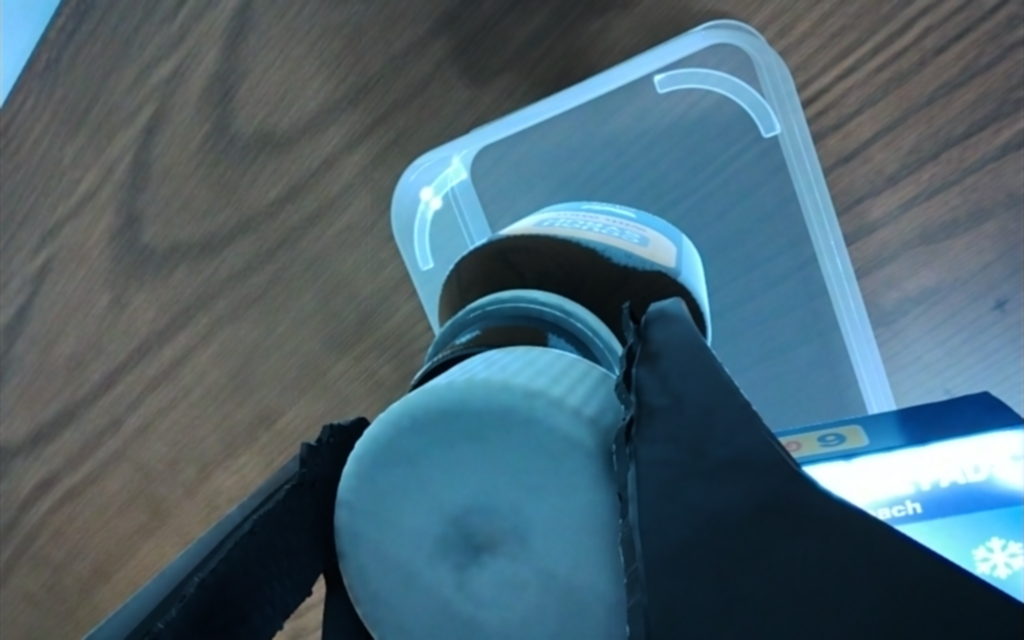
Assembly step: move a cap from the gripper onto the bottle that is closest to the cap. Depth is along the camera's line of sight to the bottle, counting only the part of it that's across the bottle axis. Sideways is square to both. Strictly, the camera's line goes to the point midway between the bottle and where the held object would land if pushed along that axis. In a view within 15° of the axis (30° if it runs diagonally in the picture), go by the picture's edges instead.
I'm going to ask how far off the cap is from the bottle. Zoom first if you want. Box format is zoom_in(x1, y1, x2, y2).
zoom_in(250, 50, 840, 640)
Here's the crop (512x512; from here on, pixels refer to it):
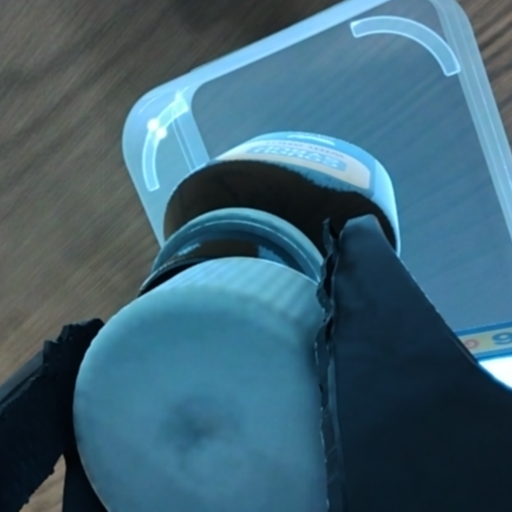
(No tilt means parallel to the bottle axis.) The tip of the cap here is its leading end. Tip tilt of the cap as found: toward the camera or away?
As found, the tip is tilted 6.5° away from the camera.
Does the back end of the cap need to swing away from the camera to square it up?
Yes
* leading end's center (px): (245, 380)
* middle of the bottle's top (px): (211, 346)
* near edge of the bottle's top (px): (250, 270)
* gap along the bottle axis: 6.9 mm
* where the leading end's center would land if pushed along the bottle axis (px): (257, 353)
